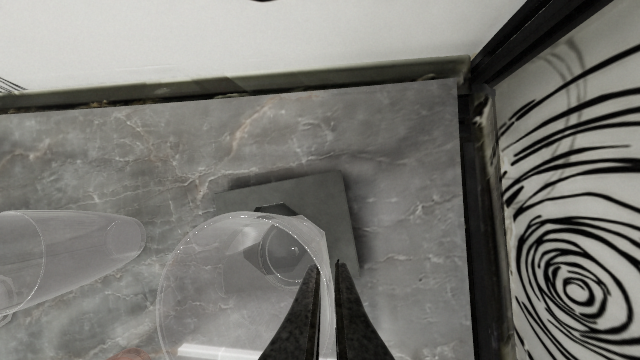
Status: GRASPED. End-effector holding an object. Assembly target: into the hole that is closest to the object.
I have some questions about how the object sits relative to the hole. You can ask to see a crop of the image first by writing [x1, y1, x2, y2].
[210, 170, 400, 360]
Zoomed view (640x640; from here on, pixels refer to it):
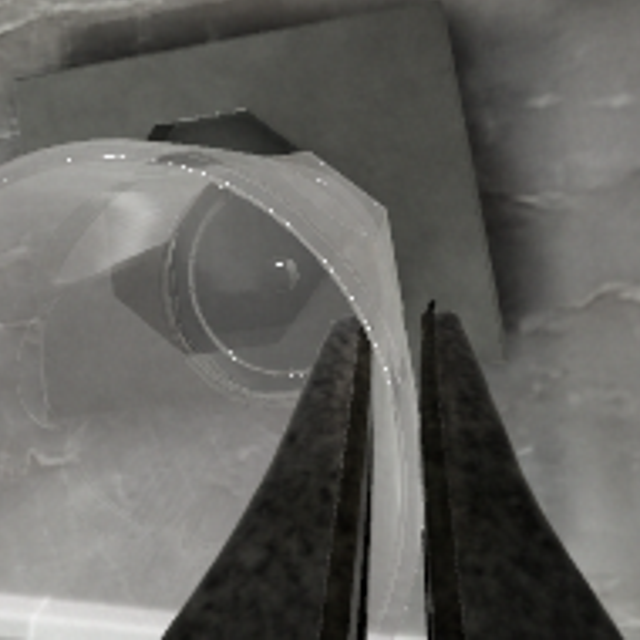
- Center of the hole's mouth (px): x=215, y=230
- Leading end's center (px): x=282, y=272
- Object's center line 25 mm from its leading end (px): x=254, y=302
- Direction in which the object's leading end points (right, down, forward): [0.12, 0.10, 0.99]
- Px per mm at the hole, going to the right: 3.5
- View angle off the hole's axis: 23 degrees
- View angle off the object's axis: 21 degrees
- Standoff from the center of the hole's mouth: 1.4 mm
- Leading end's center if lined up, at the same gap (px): x=213, y=231
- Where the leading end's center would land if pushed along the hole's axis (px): x=283, y=271

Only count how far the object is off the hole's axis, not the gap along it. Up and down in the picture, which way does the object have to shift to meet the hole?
Up
